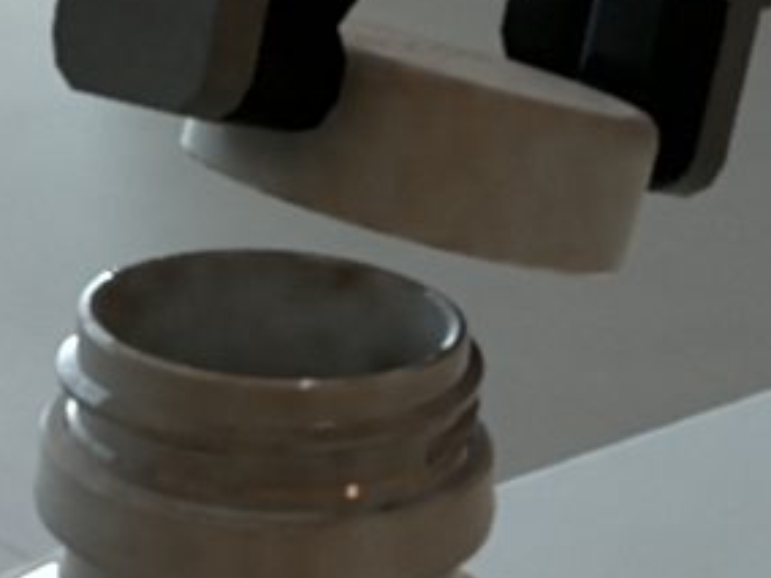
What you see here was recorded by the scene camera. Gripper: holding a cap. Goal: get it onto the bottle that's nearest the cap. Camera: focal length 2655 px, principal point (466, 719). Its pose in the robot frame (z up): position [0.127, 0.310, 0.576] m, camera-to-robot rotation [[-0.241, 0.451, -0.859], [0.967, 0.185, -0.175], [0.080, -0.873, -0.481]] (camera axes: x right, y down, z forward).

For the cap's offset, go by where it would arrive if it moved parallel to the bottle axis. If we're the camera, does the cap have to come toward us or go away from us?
toward us
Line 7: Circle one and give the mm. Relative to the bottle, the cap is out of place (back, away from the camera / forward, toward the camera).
Back, away from the camera, 4.2 mm
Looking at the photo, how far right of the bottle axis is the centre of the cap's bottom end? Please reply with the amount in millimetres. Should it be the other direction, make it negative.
10.3
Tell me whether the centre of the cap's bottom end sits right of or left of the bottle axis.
Right
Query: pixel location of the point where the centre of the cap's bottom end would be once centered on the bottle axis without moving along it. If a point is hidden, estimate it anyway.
(279, 214)
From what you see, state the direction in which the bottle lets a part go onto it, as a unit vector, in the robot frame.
[0.00, 0.00, -1.00]
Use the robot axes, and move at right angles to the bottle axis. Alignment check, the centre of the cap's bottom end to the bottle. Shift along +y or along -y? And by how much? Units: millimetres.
-y, 8.8 mm
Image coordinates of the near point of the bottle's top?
(266, 384)
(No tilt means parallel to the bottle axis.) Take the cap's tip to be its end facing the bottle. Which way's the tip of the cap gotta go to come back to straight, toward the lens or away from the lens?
Away
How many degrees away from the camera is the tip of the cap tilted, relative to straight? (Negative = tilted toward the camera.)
-10°
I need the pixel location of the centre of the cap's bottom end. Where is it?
(403, 207)
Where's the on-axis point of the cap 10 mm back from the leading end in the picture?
(435, 91)
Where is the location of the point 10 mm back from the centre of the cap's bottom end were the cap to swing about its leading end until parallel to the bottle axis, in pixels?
(411, 90)
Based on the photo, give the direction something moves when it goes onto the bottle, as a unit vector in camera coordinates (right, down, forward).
[-0.08, 0.87, 0.48]
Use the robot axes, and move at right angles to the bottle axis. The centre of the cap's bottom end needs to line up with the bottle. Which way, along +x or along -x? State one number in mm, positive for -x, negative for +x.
-6.8
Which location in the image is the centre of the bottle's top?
(274, 310)
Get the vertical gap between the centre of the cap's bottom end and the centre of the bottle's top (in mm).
8.4 mm
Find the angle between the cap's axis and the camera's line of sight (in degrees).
83°
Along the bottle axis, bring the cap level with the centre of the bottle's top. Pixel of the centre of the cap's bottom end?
(396, 301)
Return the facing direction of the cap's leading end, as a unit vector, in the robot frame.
[0.22, -0.15, -0.96]
